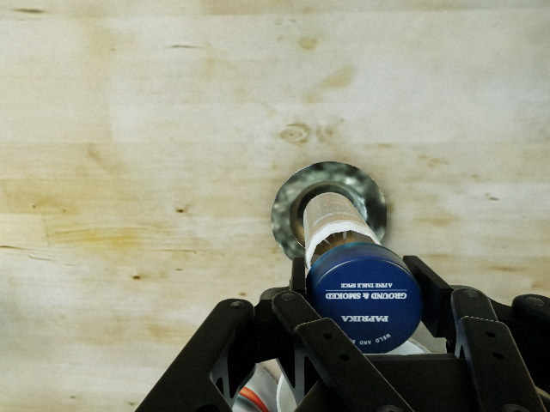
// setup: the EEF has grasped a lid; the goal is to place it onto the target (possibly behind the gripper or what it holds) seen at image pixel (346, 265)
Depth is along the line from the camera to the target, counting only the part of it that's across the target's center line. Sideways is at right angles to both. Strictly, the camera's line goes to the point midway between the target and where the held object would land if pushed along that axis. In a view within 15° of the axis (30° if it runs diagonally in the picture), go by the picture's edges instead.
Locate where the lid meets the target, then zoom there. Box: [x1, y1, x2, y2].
[280, 180, 450, 350]
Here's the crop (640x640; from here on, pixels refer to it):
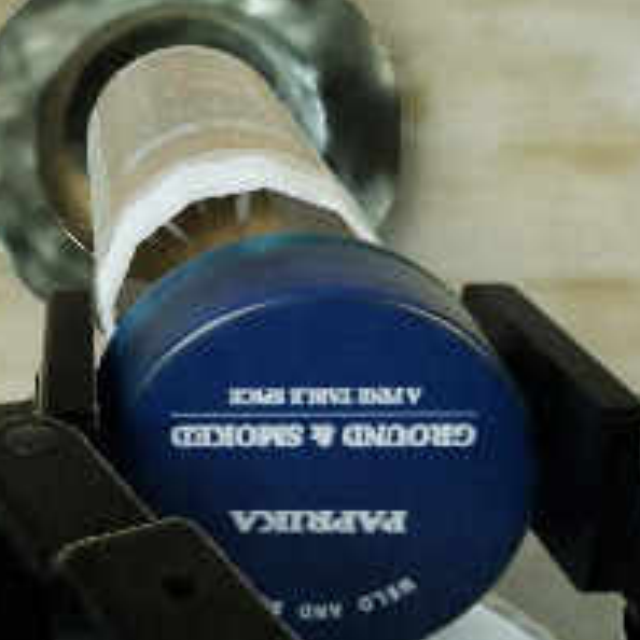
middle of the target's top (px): x=251, y=320
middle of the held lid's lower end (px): x=290, y=417
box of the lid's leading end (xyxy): [90, 230, 497, 586]
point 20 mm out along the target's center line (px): x=274, y=380
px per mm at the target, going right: 6.6
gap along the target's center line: 31 mm
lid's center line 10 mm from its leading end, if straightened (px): x=307, y=458
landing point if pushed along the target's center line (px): x=251, y=317
